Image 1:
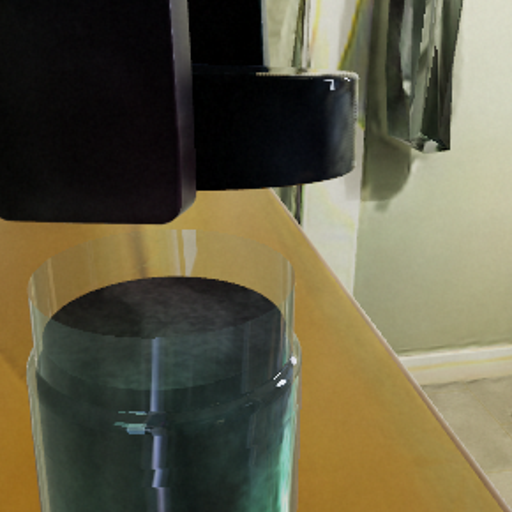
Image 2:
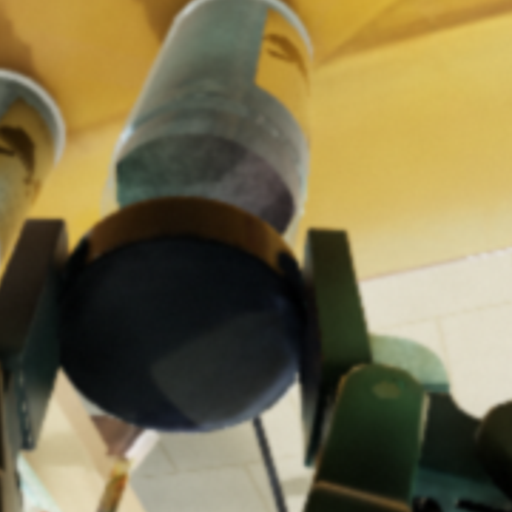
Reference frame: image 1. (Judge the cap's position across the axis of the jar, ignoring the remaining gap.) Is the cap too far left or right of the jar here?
right
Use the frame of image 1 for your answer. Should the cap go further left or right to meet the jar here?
left
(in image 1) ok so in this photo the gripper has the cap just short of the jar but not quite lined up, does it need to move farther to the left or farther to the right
farther to the left
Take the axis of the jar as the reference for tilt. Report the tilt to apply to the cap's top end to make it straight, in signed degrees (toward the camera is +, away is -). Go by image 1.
+7°
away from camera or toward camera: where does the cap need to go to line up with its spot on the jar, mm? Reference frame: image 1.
away from camera, 2 mm
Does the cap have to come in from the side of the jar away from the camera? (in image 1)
No
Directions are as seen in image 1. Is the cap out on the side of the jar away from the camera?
No
